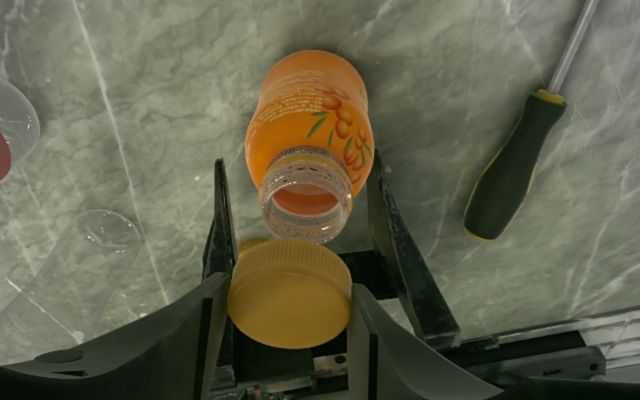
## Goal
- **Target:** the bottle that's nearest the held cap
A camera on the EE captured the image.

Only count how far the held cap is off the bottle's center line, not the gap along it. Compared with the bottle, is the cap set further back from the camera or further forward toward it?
Further back

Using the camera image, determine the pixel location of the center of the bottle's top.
(304, 215)

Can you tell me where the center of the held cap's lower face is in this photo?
(292, 282)

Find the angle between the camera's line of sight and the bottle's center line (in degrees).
39

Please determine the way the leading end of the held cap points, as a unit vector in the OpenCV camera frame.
[0.04, -0.59, 0.81]

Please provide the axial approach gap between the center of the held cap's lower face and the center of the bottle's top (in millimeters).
34.5

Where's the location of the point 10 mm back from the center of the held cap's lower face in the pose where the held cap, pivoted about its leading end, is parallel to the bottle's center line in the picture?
(289, 306)

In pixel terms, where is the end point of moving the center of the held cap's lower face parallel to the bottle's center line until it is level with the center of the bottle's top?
(298, 218)
